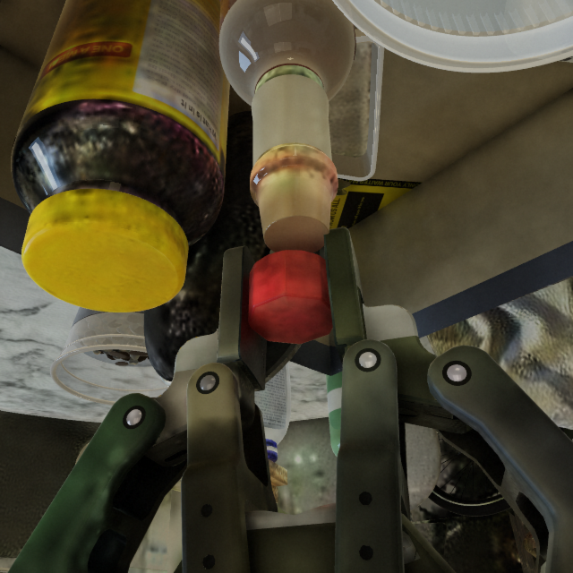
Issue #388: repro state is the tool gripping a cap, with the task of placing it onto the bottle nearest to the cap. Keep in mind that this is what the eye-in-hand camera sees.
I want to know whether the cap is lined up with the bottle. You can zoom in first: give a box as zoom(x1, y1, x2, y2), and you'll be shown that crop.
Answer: zoom(160, 200, 330, 370)
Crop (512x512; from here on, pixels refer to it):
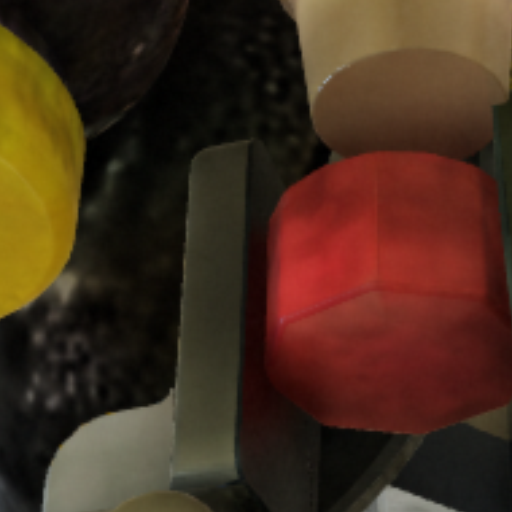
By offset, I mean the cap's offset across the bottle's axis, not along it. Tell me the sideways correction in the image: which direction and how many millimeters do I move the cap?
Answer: Right, 2 mm
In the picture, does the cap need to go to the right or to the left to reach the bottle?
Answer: It needs to go to the right.
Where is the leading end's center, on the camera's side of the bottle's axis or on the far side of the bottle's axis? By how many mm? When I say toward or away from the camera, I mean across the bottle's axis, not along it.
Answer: 9 mm to the far side
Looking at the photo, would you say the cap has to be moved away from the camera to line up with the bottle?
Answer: No
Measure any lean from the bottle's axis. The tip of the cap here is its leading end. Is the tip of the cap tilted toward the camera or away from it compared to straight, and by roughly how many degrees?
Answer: Away from the camera, 3°
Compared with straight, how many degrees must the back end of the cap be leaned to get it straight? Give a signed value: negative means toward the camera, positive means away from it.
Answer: +3°
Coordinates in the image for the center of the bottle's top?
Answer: (409, 113)
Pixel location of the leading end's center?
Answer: (396, 235)
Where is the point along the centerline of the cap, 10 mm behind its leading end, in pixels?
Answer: (398, 323)
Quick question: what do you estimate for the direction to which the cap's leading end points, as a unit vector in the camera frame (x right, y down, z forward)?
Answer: [-0.02, -0.81, 0.59]
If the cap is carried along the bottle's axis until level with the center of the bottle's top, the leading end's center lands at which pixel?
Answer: (393, 175)
